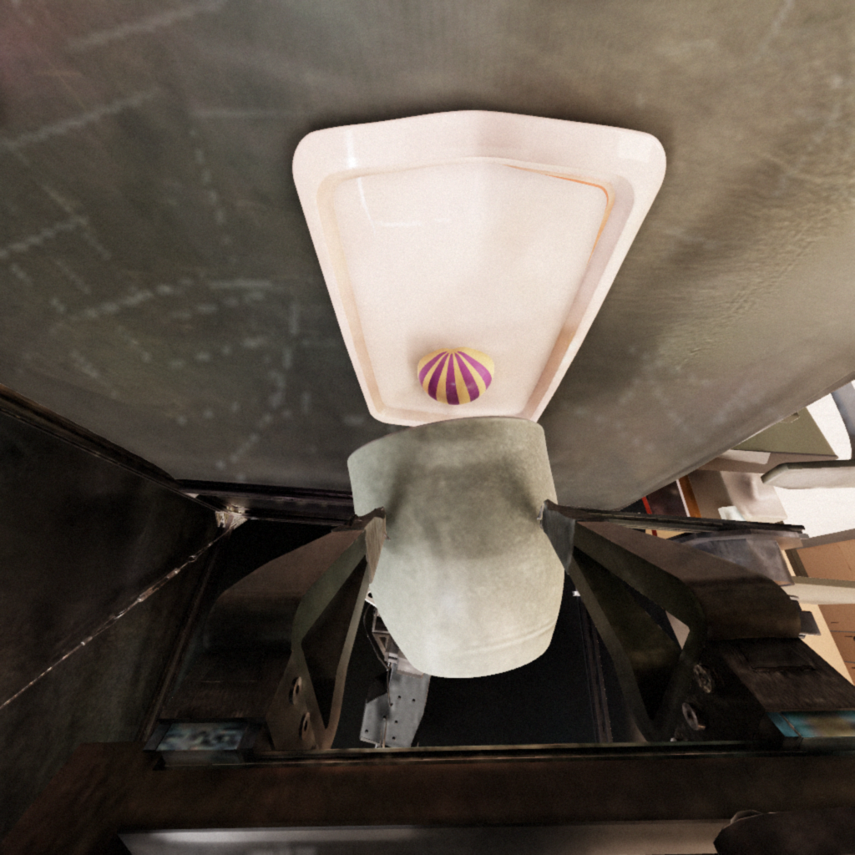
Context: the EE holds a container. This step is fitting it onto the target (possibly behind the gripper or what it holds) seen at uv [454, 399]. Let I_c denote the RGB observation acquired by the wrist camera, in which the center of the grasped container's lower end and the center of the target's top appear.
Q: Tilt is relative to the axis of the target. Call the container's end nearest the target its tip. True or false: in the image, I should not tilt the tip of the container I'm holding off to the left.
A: True

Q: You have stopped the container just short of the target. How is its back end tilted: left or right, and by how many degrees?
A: Right, 13°

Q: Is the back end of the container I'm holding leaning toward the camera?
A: No.

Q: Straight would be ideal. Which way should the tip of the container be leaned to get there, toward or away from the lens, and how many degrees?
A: Away from the lens, 12°

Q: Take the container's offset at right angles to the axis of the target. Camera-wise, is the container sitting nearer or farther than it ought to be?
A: farther

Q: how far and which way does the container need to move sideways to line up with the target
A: 4 mm right

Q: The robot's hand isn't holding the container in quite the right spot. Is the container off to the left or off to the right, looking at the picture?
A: It's off to the left.

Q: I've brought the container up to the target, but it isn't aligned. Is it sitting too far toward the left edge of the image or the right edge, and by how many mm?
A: The left edge, 4 mm
